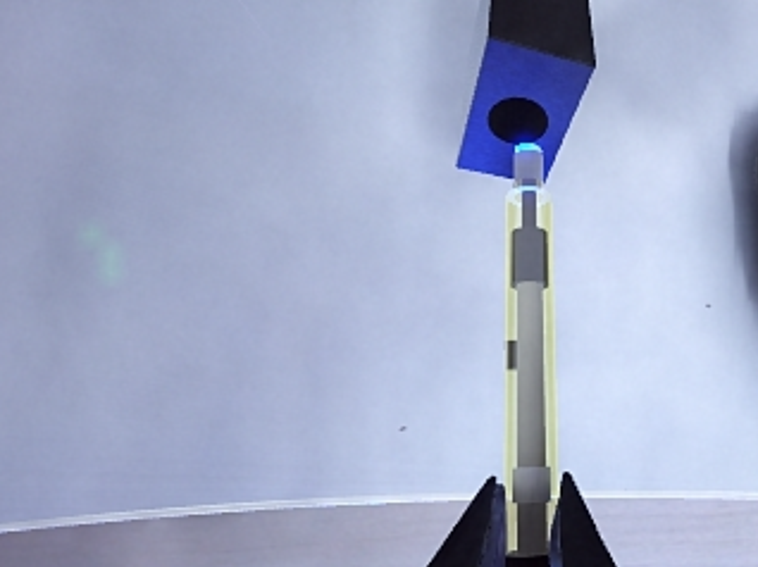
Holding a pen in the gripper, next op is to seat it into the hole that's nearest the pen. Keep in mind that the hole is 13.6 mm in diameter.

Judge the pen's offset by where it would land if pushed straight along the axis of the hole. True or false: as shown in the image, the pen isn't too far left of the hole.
True
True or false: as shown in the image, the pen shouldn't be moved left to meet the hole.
False
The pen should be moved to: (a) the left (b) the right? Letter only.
a
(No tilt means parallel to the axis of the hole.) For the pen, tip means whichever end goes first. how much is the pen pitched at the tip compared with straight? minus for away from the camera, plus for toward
+14.0°
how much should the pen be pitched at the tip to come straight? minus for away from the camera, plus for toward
-14.0°
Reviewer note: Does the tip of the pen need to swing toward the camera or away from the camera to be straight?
The tip needs to swing 14.0° away from the camera.
